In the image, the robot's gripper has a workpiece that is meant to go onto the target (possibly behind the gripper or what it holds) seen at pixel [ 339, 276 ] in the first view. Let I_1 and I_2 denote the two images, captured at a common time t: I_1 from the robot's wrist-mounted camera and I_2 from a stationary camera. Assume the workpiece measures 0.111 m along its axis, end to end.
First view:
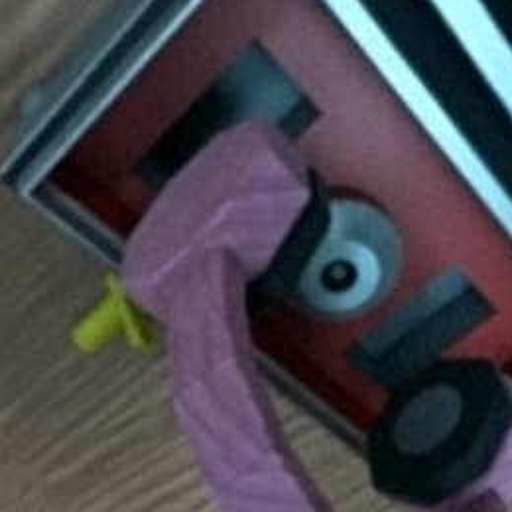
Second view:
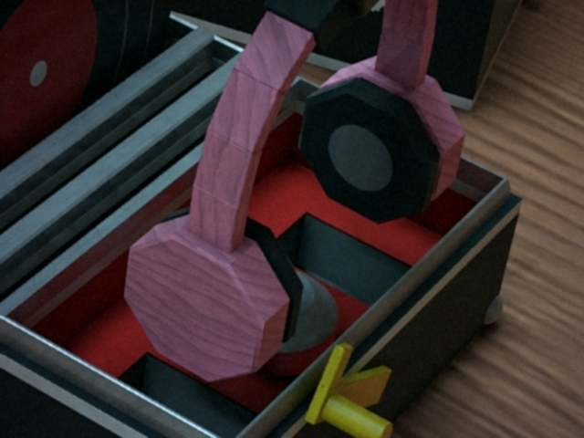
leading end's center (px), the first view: (342, 302)
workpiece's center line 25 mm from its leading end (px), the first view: (352, 357)
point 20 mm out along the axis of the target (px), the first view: (349, 317)
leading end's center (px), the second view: (290, 268)
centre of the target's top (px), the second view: (277, 291)
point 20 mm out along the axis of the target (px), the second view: (285, 238)
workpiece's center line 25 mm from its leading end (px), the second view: (302, 204)
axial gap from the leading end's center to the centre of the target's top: 9 mm
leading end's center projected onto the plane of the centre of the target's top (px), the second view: (286, 290)
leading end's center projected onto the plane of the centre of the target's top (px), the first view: (338, 285)
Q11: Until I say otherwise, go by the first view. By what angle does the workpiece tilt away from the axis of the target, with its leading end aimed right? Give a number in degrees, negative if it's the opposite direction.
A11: +2
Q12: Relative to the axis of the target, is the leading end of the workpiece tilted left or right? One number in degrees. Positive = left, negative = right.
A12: -2
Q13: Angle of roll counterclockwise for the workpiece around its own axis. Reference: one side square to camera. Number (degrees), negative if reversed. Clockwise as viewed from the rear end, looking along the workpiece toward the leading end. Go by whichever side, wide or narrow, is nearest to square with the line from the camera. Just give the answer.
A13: +31
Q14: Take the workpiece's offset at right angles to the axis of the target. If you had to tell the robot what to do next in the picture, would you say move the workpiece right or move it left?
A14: I'd say move it right.
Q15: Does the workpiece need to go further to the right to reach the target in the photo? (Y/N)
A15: Y
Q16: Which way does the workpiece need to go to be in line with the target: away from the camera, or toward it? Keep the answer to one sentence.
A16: It needs to go toward the camera.
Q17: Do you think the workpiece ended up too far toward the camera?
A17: No
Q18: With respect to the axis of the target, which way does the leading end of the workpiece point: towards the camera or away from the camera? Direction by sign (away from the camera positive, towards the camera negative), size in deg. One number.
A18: +1
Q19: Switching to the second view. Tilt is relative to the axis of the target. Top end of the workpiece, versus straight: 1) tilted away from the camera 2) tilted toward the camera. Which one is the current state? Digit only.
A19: 2
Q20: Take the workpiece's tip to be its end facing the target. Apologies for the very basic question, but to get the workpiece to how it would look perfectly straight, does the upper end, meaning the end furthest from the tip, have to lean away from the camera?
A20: Yes
